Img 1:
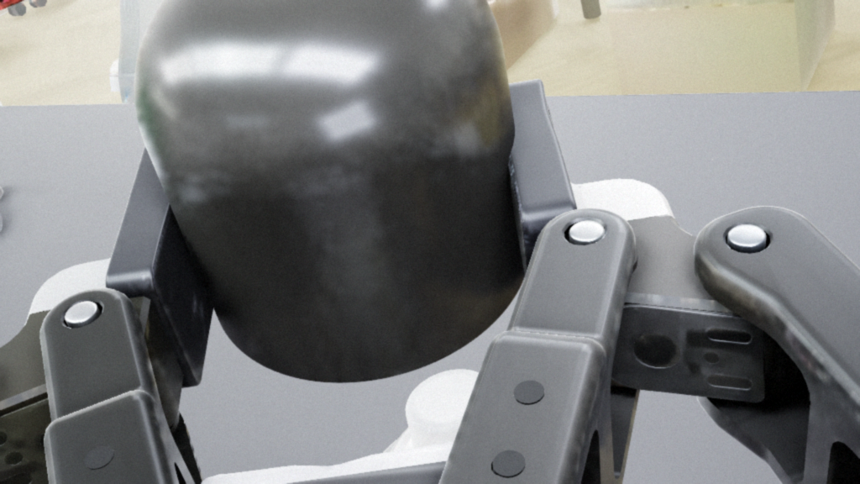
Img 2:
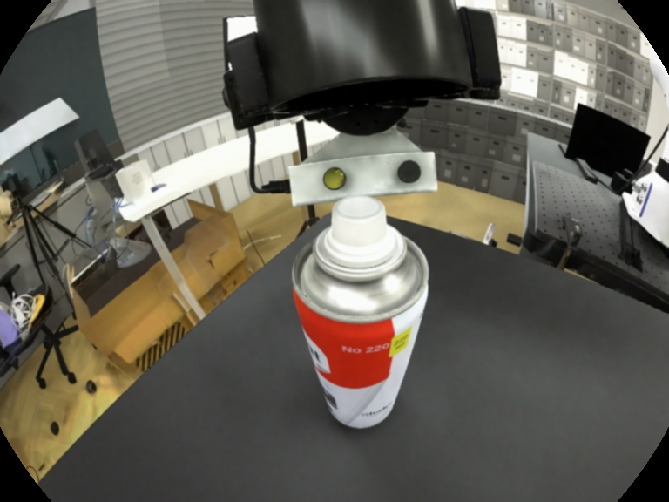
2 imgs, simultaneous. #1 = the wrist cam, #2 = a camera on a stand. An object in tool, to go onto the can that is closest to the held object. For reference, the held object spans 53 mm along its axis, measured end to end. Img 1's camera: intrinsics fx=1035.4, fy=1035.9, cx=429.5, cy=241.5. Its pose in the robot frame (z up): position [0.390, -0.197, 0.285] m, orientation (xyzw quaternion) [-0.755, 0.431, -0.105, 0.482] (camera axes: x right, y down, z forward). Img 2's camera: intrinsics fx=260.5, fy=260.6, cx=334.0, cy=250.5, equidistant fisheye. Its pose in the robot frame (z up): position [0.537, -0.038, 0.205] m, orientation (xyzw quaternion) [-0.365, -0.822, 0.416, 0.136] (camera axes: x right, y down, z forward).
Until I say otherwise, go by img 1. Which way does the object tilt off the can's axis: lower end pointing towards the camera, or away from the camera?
away
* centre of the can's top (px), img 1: (447, 397)
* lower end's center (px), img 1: (370, 257)
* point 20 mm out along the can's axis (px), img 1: (418, 310)
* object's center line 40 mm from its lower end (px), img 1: (313, 50)
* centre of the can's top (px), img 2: (358, 206)
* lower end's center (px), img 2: (370, 96)
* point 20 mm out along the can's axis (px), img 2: (355, 143)
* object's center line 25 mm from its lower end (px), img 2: (355, 13)
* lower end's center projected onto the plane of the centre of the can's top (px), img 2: (373, 204)
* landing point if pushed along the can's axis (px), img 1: (423, 406)

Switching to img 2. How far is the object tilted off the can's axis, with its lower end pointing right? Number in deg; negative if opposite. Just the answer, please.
6
